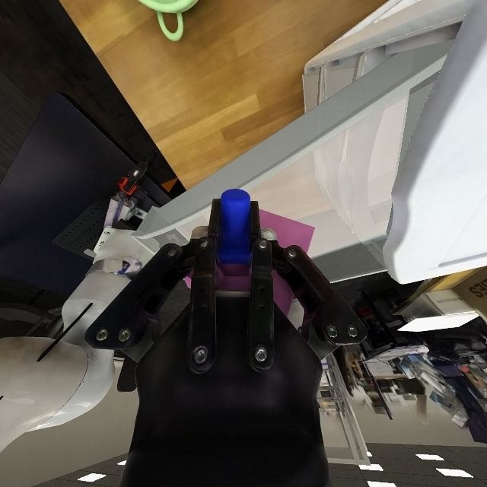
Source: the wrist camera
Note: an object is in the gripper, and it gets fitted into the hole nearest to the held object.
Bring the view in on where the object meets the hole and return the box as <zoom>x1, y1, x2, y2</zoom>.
<zoom>140, 150, 290, 300</zoom>
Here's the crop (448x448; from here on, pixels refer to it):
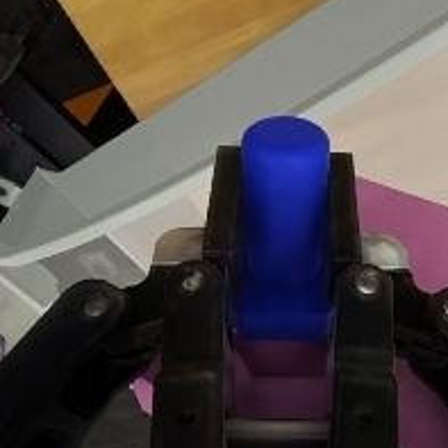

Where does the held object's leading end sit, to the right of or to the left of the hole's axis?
Left

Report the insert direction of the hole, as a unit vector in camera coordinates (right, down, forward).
[-0.05, 0.70, 0.71]

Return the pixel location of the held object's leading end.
(283, 289)

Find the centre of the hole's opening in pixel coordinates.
(295, 318)

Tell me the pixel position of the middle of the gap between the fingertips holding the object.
(286, 175)

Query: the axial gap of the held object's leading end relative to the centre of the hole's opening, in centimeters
0.18 cm

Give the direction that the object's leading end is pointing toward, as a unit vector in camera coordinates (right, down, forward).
[-0.05, 0.71, 0.71]

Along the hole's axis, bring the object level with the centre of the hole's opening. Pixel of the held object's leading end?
(283, 293)

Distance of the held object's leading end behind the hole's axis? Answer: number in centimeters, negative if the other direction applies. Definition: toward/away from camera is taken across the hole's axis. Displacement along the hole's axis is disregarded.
1.07

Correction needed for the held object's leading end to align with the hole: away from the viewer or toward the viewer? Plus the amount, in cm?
Toward, 1.07 cm
